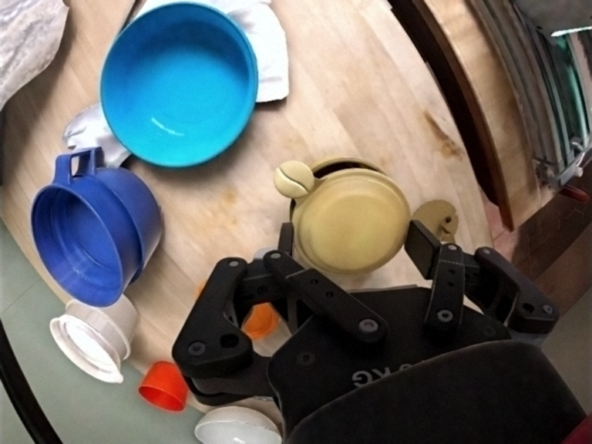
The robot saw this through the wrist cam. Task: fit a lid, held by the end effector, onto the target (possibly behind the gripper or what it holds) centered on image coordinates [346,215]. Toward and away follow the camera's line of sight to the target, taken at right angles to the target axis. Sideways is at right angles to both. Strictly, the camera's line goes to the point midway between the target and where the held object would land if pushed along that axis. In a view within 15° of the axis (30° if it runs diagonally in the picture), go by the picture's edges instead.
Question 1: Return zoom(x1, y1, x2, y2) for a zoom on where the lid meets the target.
zoom(240, 120, 430, 310)
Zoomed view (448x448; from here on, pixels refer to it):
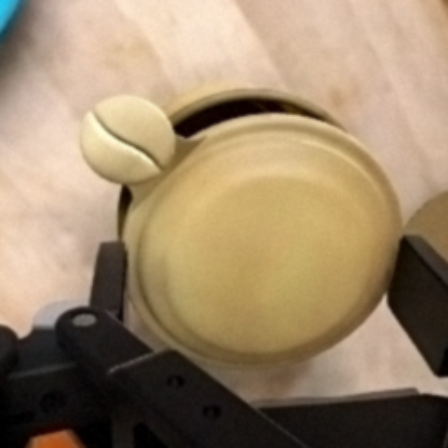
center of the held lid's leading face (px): [265, 253]
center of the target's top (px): [251, 223]
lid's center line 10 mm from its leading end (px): [272, 273]
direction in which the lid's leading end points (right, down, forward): [0.01, -0.48, 0.88]
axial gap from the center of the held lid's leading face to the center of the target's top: 6 mm
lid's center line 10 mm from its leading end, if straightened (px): [273, 270]
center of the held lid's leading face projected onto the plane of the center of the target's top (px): [260, 244]
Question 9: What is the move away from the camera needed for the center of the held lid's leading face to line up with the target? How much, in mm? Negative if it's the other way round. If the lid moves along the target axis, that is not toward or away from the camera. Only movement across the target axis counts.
-7
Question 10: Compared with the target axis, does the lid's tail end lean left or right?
left
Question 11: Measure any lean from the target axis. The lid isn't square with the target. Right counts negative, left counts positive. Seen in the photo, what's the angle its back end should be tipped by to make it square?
-3°
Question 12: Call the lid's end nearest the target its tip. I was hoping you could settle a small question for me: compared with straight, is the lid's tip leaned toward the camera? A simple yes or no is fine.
Yes
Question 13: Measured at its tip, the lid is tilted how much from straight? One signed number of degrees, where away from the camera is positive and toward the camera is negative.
-4°
